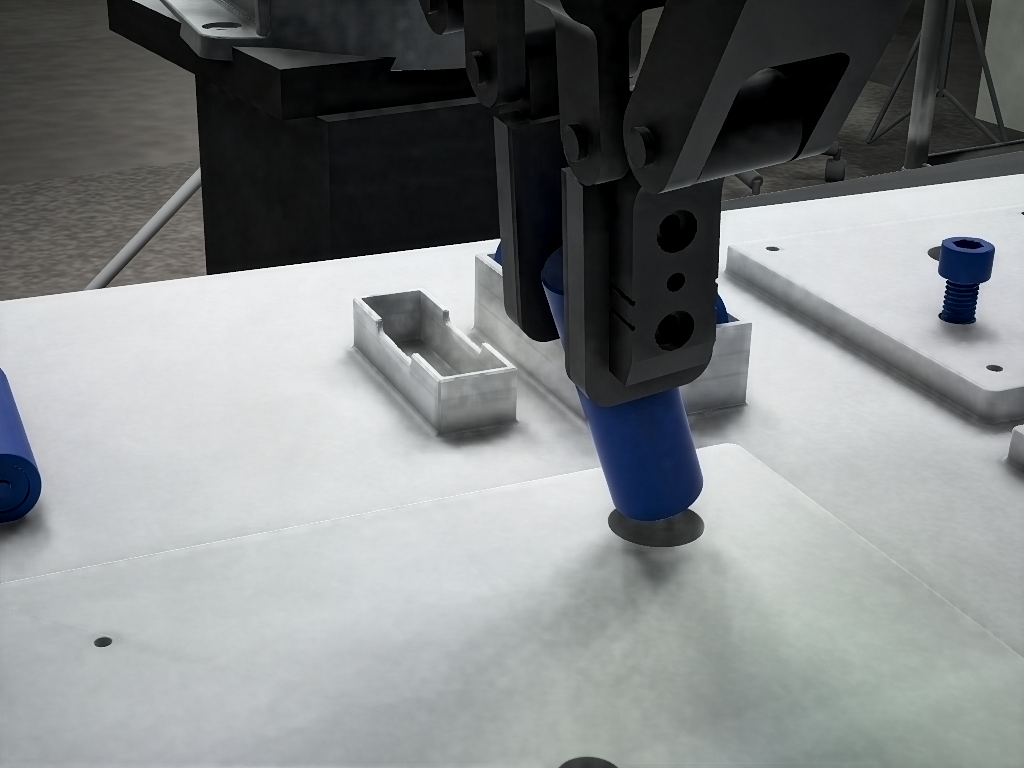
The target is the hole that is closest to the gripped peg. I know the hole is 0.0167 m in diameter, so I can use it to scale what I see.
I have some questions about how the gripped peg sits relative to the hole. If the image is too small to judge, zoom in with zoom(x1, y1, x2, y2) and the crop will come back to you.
zoom(530, 320, 850, 640)
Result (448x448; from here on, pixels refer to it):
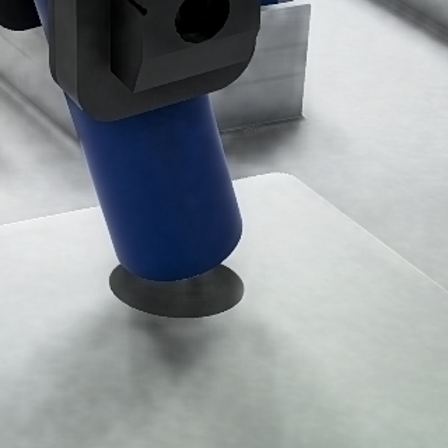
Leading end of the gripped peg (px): (179, 237)
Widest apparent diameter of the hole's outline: 134 px
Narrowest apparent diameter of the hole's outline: 64 px
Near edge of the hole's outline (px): (174, 317)
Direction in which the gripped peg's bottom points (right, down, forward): [0.27, 0.75, 0.60]
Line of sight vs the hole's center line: 62 deg
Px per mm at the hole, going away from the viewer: 3.8
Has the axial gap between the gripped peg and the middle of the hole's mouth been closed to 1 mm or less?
No
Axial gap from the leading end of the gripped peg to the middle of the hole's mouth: 8.1 mm
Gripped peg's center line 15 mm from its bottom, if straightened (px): (186, 126)
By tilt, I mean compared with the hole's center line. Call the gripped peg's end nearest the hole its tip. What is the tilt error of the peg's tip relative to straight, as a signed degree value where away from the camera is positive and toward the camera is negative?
+17°
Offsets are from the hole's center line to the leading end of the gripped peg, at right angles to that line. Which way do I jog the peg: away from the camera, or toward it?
away
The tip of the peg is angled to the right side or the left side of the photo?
It is angled to the right side.
